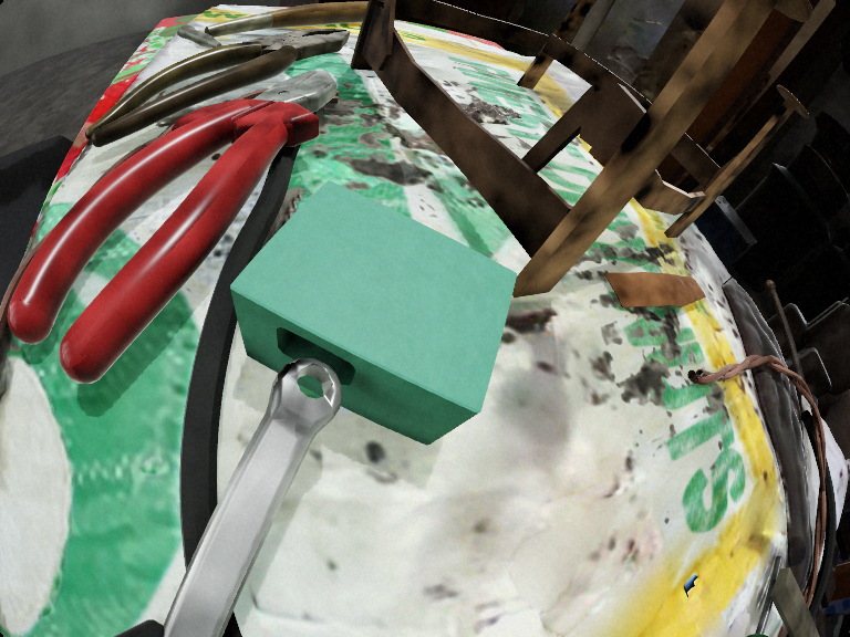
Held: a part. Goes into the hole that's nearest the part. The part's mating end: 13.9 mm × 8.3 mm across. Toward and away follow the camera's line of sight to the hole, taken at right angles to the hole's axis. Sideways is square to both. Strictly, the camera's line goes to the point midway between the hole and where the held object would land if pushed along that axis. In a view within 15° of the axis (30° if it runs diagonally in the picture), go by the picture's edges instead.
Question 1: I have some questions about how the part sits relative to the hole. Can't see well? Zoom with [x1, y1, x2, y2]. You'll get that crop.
[150, 250, 470, 570]
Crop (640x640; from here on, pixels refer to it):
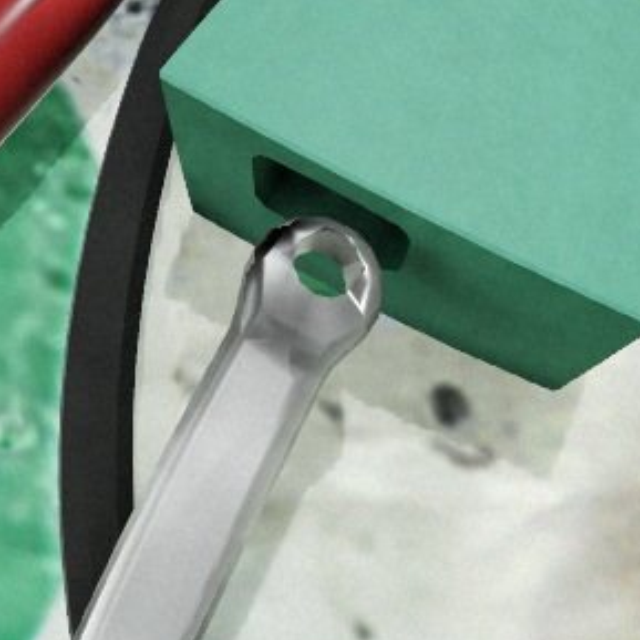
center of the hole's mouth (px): (327, 216)
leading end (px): (342, 233)
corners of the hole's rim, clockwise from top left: (250, 146), (414, 232), (397, 277), (255, 203)
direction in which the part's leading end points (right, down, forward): [0.33, -0.75, 0.57]
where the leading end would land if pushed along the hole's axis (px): (354, 214)
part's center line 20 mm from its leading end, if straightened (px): (250, 402)
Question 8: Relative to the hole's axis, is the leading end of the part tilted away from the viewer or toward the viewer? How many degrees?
toward, 1°
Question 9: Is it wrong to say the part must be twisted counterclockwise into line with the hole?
No
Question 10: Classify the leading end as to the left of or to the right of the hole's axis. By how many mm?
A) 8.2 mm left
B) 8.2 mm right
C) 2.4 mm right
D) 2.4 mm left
C
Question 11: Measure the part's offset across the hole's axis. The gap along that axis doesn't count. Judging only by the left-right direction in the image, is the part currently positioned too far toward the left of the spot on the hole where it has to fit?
No
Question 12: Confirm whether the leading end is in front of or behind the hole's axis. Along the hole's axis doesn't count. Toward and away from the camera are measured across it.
in front
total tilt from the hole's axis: 1°
